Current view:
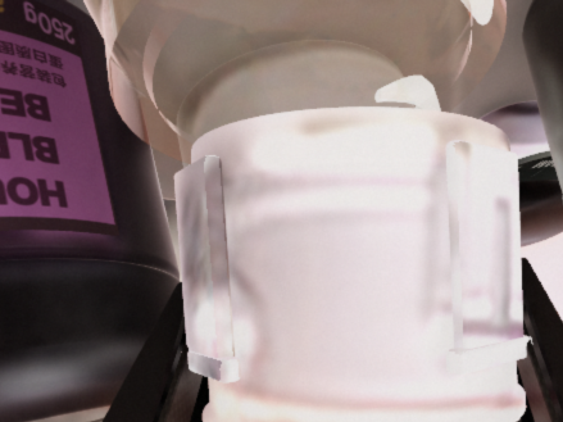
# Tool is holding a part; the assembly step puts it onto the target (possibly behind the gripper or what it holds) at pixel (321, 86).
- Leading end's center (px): (353, 154)
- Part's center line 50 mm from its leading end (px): (366, 392)
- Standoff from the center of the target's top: 10.1 mm
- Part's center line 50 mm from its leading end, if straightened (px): (418, 390)
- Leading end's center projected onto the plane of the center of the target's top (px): (341, 109)
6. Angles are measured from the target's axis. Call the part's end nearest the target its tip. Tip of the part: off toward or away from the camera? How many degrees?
Toward, 12°
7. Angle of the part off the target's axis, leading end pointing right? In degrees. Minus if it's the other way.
13
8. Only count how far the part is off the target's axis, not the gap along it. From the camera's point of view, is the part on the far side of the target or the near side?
The far side
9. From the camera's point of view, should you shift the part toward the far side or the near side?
The near side
